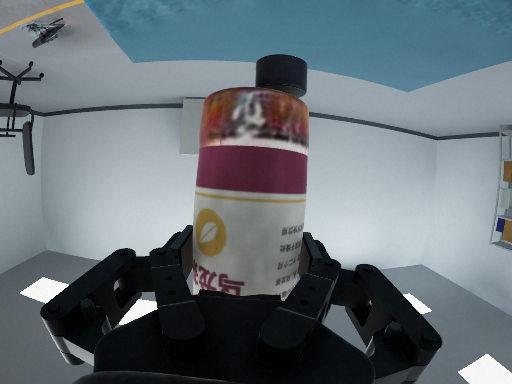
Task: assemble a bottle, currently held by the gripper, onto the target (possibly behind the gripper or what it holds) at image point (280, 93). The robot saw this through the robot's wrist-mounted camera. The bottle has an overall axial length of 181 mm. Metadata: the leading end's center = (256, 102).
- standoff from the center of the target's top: 5.4 mm
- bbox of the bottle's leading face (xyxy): [206, 84, 304, 115]
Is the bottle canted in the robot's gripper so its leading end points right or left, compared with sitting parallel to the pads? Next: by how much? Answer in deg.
1° right
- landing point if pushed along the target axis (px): (256, 94)
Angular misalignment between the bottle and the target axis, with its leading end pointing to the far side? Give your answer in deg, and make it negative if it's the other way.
3
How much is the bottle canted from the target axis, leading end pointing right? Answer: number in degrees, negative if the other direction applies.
1
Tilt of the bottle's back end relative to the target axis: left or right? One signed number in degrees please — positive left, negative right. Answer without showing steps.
1
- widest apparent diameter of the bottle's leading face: 98 px
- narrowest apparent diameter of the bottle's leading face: 31 px
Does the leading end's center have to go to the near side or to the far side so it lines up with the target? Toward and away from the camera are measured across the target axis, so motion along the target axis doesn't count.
near side
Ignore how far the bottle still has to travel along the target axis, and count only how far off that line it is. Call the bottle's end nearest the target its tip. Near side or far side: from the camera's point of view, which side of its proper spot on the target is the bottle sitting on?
Far side
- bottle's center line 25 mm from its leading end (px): (253, 143)
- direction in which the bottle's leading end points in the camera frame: [0.07, -1.00, -0.05]
